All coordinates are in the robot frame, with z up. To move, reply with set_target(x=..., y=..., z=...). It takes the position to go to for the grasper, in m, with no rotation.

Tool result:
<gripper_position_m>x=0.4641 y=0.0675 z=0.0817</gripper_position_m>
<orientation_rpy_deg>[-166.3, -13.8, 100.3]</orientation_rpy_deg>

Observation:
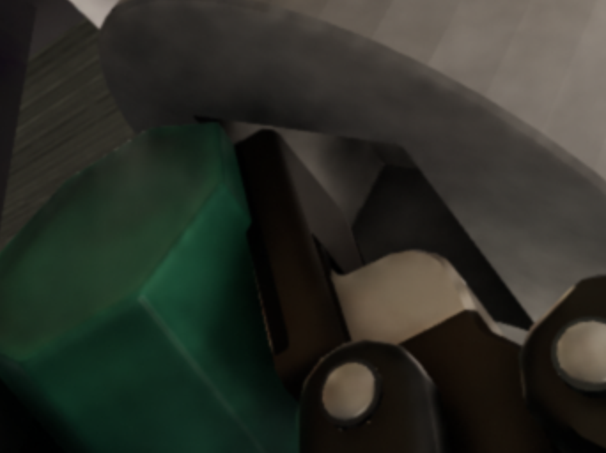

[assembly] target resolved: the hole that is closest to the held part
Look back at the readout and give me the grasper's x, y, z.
x=0.4641 y=0.0675 z=0.0817
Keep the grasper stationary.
set_target(x=0.4641, y=0.0675, z=0.0817)
